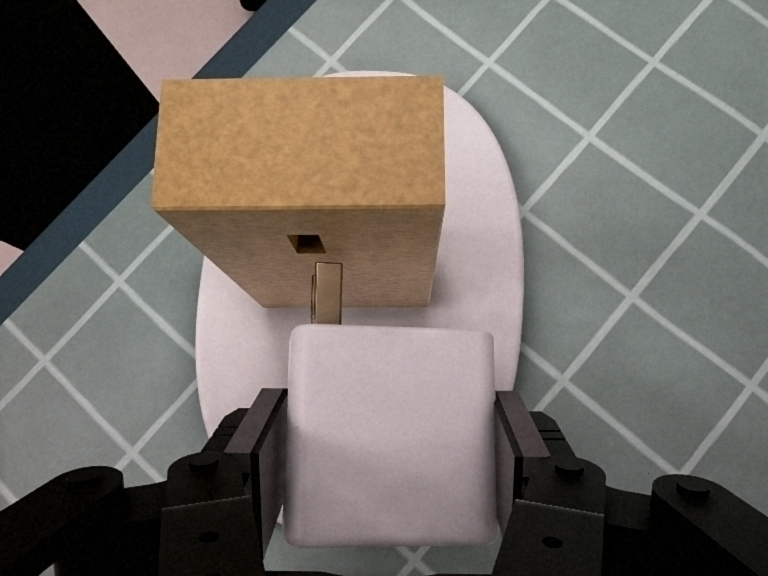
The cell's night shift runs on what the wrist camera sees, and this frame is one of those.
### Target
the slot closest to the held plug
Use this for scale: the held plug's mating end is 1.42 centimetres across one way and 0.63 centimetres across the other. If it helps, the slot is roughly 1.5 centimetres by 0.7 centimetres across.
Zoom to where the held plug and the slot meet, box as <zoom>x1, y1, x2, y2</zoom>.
<zoom>190, 130, 520, 460</zoom>
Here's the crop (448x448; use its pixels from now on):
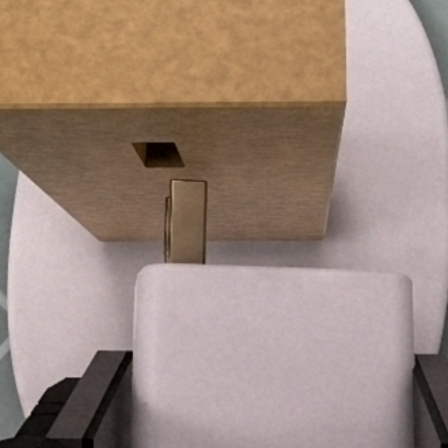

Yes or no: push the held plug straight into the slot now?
No. Turn the held plug 12° counterclockwise, as seen from its back end. Move the held plug 4.6 mm left and 8.5 mm closer to the camera. Then guide it straight in.

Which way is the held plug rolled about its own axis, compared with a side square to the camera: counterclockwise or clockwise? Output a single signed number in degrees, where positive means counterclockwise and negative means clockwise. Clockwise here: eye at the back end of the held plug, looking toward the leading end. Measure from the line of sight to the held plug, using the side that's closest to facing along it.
-4

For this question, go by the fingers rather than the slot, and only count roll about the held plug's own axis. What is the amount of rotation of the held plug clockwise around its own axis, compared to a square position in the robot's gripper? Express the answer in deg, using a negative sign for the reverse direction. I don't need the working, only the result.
11

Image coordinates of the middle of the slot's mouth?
(159, 155)

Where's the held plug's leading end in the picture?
(185, 189)

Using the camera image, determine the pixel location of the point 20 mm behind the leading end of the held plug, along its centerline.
(182, 302)

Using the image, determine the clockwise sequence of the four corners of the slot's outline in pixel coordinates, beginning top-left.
(130, 142), (174, 142), (185, 167), (145, 167)

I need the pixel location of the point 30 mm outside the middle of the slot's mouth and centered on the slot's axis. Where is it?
(153, 336)

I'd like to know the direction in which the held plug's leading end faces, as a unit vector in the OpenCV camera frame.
[0.01, -0.98, 0.22]

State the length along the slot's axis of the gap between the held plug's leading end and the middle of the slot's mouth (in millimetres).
3.5

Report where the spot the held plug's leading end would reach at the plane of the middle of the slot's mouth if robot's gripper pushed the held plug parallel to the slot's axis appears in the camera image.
(186, 170)

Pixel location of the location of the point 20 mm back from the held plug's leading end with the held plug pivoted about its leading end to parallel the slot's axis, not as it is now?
(183, 302)
